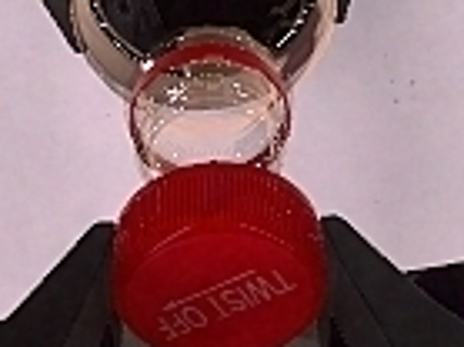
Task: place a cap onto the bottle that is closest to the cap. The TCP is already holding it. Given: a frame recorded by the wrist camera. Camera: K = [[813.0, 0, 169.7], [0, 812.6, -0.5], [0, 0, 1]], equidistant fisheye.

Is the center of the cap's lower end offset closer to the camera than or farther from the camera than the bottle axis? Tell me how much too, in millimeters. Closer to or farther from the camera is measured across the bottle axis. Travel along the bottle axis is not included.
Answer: Closer, 4.4 mm
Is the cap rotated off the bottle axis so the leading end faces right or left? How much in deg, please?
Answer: Right, 1°
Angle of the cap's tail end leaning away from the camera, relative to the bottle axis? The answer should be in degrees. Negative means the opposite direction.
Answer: 0
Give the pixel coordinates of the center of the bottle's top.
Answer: (211, 162)
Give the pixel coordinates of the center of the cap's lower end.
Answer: (217, 239)
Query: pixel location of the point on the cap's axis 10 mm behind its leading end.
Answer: (219, 288)
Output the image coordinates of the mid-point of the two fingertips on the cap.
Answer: (218, 252)
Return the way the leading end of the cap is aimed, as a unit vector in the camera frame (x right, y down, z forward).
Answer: [0.02, -0.43, 0.90]
